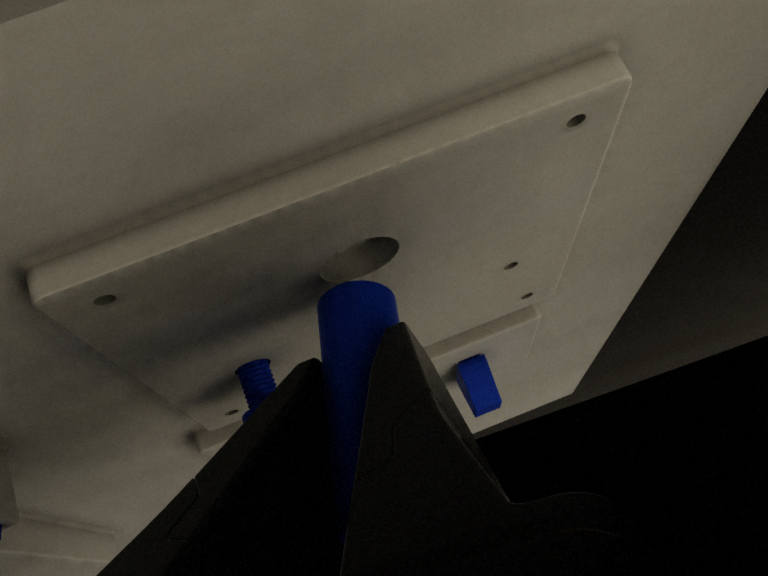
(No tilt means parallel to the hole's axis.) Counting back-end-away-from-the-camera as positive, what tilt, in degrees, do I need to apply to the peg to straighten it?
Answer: 17.4 degrees
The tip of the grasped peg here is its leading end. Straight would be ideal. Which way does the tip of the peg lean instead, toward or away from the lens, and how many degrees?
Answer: Away from the lens, 17.4°
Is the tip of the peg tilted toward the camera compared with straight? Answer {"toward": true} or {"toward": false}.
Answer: {"toward": false}
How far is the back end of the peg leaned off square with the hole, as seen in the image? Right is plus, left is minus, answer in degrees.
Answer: -11.4°
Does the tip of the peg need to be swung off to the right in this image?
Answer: No.
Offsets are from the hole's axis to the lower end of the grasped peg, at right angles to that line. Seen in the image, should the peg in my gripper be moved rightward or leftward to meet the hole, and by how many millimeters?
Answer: Rightward, 4.1 mm
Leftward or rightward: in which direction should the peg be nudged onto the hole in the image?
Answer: Rightward
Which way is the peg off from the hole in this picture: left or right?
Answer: left
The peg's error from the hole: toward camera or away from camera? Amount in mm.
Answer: Away from camera, 1.7 mm.
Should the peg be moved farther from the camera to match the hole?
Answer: No
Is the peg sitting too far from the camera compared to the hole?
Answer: Yes
